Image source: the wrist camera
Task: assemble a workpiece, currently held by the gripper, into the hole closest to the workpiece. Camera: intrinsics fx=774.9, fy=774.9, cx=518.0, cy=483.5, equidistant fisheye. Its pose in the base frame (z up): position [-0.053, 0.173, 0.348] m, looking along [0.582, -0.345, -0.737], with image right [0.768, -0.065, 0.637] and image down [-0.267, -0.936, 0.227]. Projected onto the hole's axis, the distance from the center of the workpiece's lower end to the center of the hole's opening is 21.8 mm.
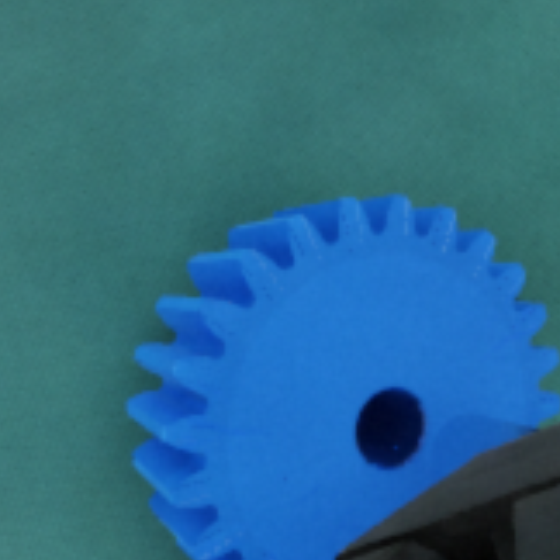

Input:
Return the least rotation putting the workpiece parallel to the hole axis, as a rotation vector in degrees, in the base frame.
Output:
[4, 7, 0]

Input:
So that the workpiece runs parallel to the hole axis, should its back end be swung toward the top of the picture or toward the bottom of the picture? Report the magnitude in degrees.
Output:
0.3° down

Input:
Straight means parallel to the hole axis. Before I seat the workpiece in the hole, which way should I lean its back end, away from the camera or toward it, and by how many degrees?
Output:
Away from the camera, by 8.5 degrees.

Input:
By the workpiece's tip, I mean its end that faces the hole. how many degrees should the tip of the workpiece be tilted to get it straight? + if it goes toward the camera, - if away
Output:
+8.5°

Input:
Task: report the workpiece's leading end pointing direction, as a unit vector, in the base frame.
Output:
[0.13, -0.08, -0.99]

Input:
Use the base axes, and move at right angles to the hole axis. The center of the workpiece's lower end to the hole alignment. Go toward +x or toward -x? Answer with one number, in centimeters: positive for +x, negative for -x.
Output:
0.0

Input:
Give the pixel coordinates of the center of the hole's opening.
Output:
[392, 429]

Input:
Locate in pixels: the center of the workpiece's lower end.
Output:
[465, 452]

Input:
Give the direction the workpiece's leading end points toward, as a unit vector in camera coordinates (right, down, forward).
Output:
[-0.53, -0.19, 0.83]

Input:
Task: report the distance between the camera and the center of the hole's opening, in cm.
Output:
13.6 cm
